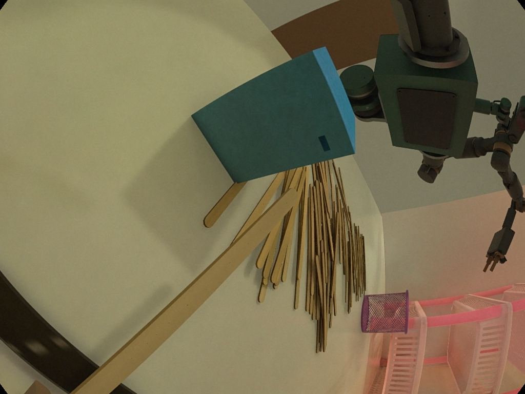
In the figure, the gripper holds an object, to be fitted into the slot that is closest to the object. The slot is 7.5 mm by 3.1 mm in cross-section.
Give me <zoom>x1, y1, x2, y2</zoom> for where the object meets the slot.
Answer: <zoom>210, 120, 370, 280</zoom>
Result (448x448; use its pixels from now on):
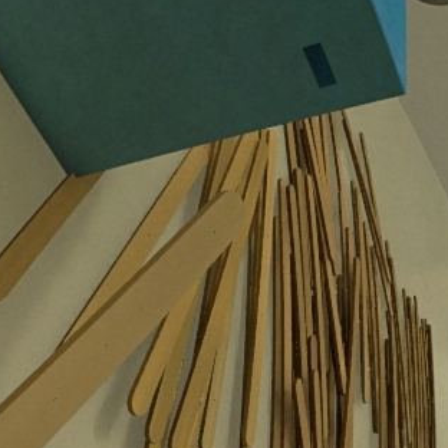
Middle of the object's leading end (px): (238, 201)
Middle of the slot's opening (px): (320, 65)
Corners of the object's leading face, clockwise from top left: (228, 185), (236, 184), (248, 218), (240, 218)
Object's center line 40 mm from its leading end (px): (29, 419)
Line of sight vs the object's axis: 41.6°
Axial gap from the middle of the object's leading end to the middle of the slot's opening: 2.77 cm
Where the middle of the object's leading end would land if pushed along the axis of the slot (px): (278, 97)

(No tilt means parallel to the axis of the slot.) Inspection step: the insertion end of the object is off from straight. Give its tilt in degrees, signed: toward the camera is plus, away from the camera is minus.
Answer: -2.6°

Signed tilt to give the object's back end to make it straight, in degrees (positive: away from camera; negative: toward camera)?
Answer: +2.6°

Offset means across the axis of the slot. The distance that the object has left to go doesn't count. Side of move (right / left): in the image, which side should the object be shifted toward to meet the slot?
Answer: Right

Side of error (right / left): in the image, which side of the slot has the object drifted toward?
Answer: Left

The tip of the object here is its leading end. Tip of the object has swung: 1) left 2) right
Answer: 2

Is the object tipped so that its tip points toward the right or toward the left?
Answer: Its tip points toward the right.

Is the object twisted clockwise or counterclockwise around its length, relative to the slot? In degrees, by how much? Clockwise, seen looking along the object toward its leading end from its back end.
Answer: Clockwise, 0.6°

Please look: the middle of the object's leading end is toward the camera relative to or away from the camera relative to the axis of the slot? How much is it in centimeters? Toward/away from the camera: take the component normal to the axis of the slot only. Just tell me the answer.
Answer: Away, 0.80 cm

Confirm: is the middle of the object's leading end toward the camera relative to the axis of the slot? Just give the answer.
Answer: No
